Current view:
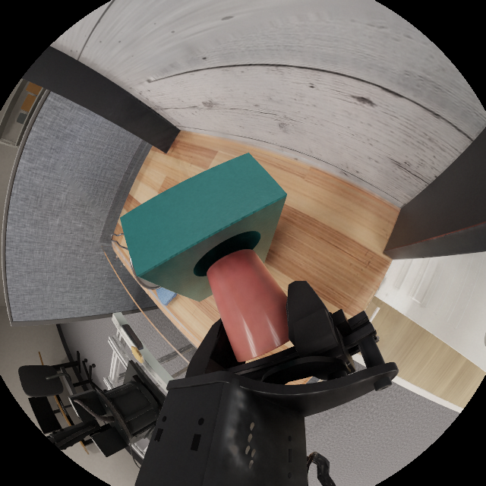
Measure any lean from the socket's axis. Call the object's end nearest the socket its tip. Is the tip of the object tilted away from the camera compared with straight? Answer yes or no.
yes
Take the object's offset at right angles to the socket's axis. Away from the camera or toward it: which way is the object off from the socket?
away
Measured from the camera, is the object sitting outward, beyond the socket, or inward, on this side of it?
Outward
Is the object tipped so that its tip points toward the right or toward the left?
Its tip points toward the right.
